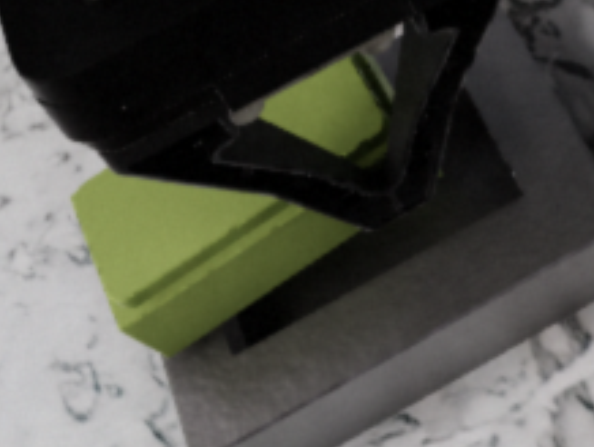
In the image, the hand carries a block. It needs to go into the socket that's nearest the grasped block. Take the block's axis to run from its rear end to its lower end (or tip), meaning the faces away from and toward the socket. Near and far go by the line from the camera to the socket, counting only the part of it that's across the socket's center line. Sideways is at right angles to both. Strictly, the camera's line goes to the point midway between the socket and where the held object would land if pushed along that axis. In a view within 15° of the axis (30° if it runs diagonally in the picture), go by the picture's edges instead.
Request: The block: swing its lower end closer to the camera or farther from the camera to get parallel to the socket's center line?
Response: closer

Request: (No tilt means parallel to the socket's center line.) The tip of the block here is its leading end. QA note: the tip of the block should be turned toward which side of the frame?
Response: Left

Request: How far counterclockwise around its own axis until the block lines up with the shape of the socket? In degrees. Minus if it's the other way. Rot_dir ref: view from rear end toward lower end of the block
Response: -3.1

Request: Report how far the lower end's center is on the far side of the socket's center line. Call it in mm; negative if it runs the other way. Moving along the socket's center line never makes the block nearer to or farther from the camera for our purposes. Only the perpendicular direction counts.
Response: 8.6

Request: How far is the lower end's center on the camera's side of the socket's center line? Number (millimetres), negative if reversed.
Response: -8.6

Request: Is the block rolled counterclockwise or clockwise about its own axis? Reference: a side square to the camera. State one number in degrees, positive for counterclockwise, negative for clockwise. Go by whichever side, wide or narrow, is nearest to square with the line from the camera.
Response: -19.3
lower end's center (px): [276, 202]
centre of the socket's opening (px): [351, 209]
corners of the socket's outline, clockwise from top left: [187, 223], [459, 75], [525, 194], [232, 357]
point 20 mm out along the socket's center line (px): [317, 161]
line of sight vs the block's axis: 32.8 deg
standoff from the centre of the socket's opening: 5.9 mm
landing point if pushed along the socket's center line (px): [286, 215]
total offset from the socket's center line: 14.0 mm
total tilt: 6.3 deg
